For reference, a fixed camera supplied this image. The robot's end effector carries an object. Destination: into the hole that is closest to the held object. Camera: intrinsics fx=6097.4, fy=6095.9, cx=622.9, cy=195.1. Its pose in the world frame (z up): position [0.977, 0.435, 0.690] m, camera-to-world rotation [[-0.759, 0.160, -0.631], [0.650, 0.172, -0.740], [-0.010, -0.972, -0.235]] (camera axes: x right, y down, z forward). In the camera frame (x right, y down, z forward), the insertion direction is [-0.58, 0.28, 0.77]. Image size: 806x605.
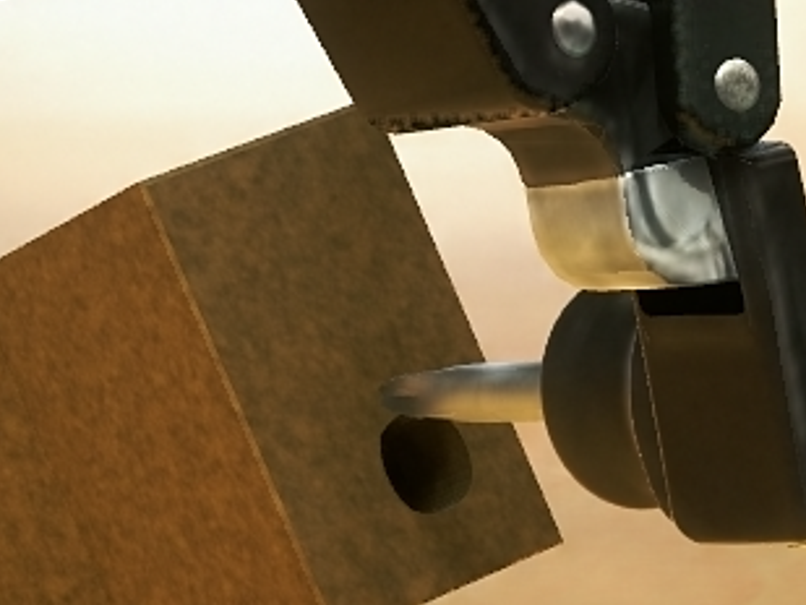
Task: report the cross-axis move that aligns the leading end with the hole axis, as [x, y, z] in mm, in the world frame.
[-10.0, 2.9, -5.8]

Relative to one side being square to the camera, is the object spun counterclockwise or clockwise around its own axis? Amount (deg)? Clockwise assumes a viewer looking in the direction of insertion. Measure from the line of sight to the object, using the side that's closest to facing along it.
5° counterclockwise

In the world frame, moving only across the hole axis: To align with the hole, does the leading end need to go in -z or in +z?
-z

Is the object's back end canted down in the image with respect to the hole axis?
yes

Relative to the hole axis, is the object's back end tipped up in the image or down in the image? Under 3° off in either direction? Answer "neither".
down

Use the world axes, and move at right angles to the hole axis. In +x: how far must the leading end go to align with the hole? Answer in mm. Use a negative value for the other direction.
-10

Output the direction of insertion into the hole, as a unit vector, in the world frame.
[0.00, -0.89, -0.45]

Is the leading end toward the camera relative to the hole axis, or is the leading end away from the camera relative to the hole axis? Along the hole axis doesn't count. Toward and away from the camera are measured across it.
toward

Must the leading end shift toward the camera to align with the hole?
no

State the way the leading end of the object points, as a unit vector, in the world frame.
[-0.01, -0.98, -0.22]

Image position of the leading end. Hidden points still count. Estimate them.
[388, 395]

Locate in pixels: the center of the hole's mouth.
[425, 460]

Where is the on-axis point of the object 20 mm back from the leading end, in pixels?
[503, 392]

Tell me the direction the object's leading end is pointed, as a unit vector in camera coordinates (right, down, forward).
[-0.63, 0.04, 0.78]

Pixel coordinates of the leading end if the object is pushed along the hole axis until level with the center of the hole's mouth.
[335, 420]
